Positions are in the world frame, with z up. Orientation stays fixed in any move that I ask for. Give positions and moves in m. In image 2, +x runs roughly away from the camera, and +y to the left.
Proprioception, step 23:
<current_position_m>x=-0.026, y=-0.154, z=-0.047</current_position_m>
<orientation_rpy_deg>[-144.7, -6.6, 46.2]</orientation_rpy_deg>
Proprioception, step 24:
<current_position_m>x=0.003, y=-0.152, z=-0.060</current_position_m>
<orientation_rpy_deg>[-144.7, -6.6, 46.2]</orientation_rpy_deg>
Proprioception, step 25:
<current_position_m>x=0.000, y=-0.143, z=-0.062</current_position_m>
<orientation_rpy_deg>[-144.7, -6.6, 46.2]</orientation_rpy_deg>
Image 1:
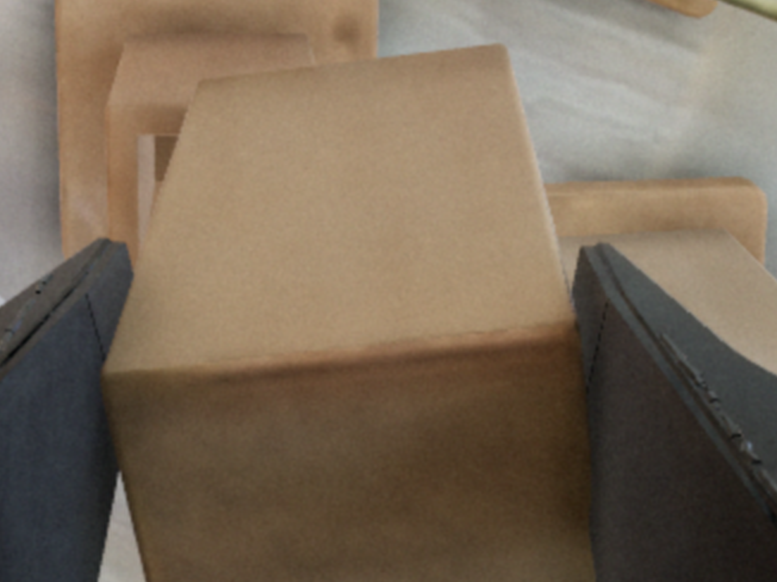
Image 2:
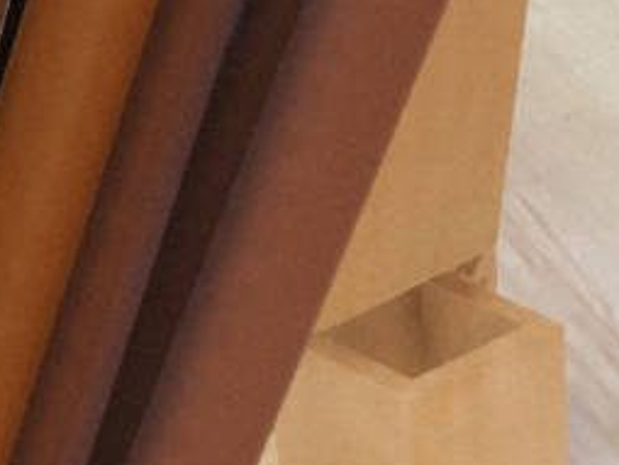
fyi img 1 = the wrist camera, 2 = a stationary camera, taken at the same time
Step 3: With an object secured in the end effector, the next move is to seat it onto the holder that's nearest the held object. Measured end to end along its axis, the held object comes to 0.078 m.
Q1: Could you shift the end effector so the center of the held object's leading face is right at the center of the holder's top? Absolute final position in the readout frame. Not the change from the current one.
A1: x=-0.013, y=-0.160, z=-0.070
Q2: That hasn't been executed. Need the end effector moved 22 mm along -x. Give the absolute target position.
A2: x=-0.022, y=-0.143, z=-0.062
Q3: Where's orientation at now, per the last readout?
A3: [-144.7, -6.6, 46.2]
